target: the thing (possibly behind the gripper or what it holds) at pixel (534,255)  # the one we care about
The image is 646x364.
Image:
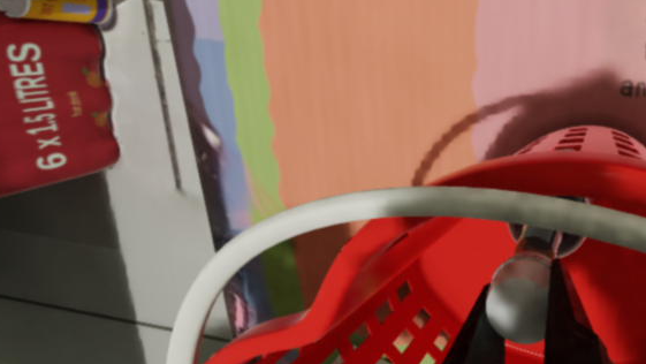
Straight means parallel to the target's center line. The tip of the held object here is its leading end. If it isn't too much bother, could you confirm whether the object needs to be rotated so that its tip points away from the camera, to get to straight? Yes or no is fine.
No

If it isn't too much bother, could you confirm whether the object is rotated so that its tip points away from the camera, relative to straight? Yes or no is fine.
Yes

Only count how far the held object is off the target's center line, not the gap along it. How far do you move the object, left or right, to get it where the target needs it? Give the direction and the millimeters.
1.8 mm left

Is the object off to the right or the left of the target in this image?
The right

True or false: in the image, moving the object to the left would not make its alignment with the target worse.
True

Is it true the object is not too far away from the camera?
No

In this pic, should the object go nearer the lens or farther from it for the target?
Nearer

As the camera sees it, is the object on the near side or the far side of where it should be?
the far side
